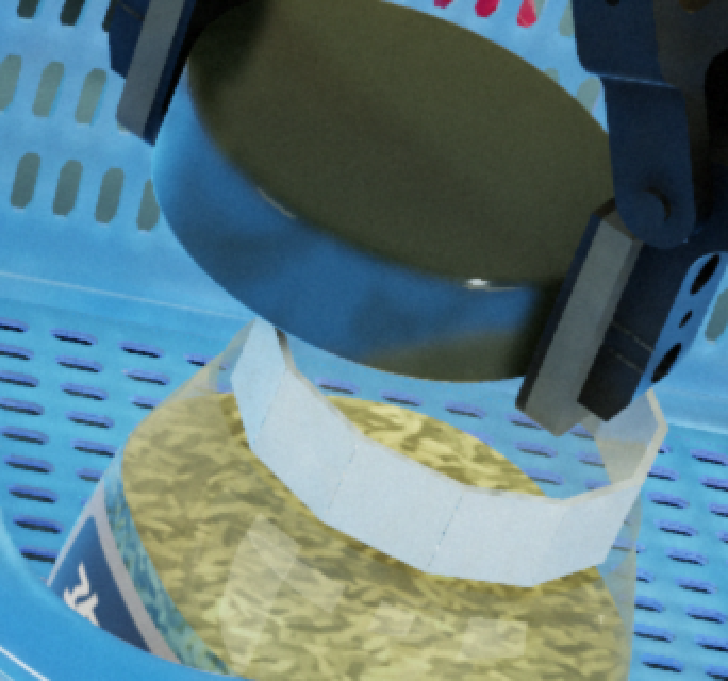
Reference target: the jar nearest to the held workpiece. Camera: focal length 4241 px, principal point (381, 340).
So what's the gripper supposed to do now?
Shift the held workpiece 19.0 mm right and 13.5 mm toward the camera. Then slide it straight on.
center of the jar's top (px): (468, 363)
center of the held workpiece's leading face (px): (373, 233)
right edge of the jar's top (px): (663, 452)
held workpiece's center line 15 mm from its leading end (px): (410, 146)
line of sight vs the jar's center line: 58°
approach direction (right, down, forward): [-0.35, 0.77, 0.54]
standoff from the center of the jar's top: 4.3 mm
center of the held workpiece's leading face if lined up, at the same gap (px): (480, 339)
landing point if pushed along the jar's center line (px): (362, 257)
